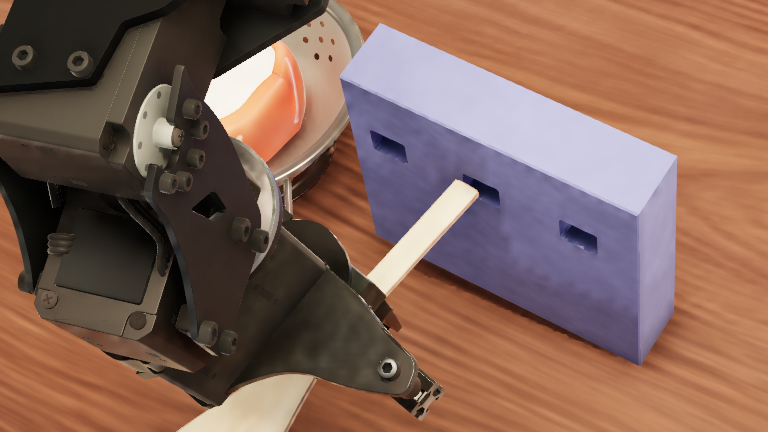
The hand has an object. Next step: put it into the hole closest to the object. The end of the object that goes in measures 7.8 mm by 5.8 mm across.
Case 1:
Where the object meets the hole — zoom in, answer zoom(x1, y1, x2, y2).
zoom(390, 130, 560, 300)
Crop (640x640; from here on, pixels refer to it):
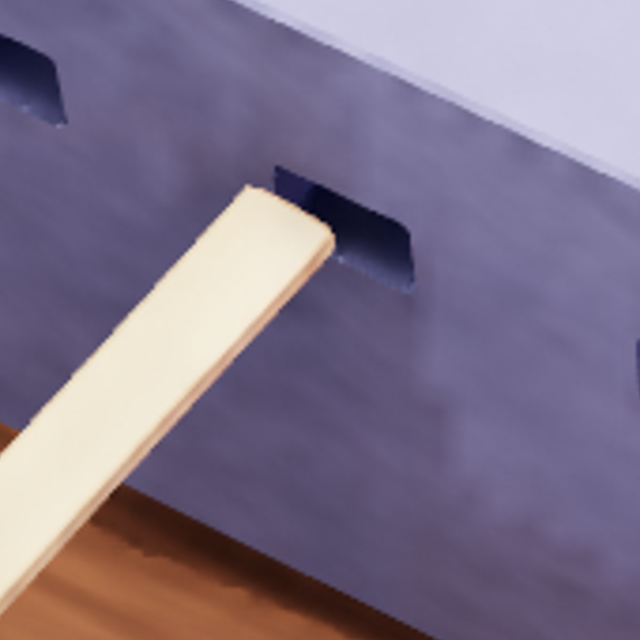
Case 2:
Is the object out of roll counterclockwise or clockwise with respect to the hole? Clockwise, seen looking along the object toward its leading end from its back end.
clockwise
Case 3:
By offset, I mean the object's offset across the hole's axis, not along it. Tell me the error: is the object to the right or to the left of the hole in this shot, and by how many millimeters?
To the left, 3.8 millimeters
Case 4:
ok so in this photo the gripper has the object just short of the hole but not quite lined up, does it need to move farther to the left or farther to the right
farther to the right
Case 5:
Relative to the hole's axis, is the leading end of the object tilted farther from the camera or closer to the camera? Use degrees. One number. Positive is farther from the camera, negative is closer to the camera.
-11.4
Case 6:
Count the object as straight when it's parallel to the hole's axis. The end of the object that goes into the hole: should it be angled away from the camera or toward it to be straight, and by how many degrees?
Away from the camera, 11.4°
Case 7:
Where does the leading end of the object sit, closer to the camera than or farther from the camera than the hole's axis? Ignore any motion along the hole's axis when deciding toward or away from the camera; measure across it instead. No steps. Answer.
closer
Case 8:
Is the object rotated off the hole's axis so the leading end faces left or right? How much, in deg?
right, 6.4°
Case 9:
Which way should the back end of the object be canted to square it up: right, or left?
It should be canted right.
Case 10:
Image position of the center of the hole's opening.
(344, 231)
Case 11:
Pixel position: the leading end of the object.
(298, 211)
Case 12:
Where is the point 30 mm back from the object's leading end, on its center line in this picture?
(43, 495)
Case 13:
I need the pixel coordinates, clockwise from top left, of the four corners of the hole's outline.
(270, 161), (408, 227), (417, 299), (282, 234)
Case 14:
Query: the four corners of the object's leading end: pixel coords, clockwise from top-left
(263, 170), (336, 231), (333, 251), (261, 191)
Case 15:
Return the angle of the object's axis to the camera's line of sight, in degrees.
76.4°
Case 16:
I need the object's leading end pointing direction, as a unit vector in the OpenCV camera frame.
[0.66, -0.73, 0.20]
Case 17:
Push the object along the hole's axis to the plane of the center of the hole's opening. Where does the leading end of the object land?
(312, 191)
